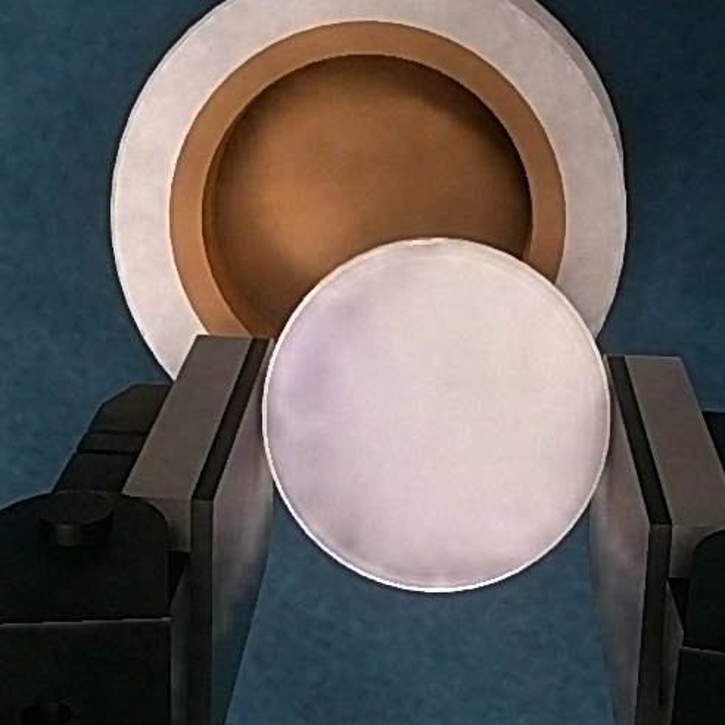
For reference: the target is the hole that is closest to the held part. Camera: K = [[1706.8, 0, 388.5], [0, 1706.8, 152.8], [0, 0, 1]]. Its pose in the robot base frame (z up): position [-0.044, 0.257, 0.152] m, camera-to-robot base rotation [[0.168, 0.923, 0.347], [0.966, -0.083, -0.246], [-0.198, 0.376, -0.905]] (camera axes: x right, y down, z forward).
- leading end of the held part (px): [434, 407]
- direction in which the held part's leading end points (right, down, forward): [0.02, 0.12, 0.99]
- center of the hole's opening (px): [366, 220]
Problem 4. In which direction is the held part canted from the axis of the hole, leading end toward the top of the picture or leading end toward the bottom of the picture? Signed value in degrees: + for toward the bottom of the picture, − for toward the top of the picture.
+13
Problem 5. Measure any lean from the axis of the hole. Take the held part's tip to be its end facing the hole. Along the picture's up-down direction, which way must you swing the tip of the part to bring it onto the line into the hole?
Upward
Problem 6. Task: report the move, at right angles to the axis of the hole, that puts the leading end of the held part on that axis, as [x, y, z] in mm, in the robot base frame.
[-15.8, -5.3, -3.0]
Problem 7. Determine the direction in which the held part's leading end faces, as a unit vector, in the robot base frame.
[0.46, -0.23, -0.86]
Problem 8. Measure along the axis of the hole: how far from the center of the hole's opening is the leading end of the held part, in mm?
Hard to tell when looking along the axis: roughly 0 to 16 mm. A look from the side would help.
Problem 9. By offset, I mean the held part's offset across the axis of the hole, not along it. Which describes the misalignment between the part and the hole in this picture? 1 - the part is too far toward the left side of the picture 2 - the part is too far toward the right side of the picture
2
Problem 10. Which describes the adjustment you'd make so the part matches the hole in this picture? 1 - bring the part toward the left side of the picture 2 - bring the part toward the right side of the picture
1
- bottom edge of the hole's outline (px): [366, 382]
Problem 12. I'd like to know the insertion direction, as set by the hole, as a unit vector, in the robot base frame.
[0.25, -0.19, -0.95]
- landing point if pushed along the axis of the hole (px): [437, 371]
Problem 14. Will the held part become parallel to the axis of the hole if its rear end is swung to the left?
yes
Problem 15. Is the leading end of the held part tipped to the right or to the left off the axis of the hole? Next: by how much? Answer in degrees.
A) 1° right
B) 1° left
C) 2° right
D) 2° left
D
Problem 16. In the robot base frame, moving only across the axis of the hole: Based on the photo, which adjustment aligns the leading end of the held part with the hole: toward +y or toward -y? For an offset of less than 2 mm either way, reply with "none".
-y
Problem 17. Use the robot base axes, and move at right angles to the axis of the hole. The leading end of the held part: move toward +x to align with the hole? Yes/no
no
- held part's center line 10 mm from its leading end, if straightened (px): [431, 437]
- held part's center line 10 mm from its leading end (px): [435, 410]
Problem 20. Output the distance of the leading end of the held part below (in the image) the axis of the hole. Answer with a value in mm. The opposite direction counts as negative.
+15
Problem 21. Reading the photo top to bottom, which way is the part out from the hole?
Toward the bottom
